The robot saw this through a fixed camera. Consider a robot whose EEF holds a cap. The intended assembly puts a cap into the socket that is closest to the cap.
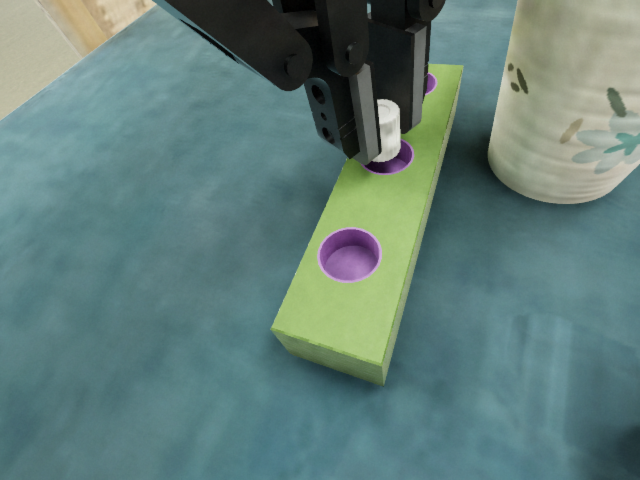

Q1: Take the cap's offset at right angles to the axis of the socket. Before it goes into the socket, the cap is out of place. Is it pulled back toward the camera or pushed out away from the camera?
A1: Pushed out
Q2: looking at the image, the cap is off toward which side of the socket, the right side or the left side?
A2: the left side
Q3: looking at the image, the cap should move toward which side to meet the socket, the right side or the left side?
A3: the right side
